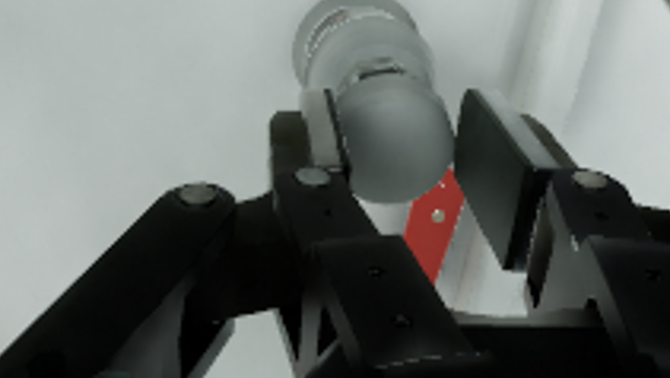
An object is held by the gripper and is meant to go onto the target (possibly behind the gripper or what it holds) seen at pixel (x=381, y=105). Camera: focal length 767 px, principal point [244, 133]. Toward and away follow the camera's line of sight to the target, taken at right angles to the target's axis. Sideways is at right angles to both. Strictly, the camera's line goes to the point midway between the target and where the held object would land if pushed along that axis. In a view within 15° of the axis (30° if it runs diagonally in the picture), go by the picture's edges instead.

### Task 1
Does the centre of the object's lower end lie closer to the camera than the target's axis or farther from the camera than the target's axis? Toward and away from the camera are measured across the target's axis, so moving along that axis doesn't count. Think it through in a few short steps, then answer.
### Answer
Leading end at [385, 135], target at [381, 105]
Gap along the axis ≈ 30.7 mm
Pushed straight on, it lands at [369, 100]
Its miss has a component of 9.6 px closer to the camera
Scale that way ≈ 3.58 px/mm
Offset = 9.6 / 3.58 = 2.7 mm
Final answer: Closer
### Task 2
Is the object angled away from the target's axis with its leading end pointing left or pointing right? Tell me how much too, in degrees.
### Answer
0 degrees
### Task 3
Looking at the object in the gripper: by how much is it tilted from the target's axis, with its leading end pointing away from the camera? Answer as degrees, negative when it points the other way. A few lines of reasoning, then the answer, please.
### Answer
If it were straight, the object would be seen about 20° from end-on
It's seen about 26° from end-on
Its back end leans 26 - 20 = 6° farther from the camera, so its leading end points closer to the camera
Final answer: -6
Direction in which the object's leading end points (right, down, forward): [-0.02, -0.39, 0.92]
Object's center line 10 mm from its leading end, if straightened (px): [391, 150]
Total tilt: 6 degrees
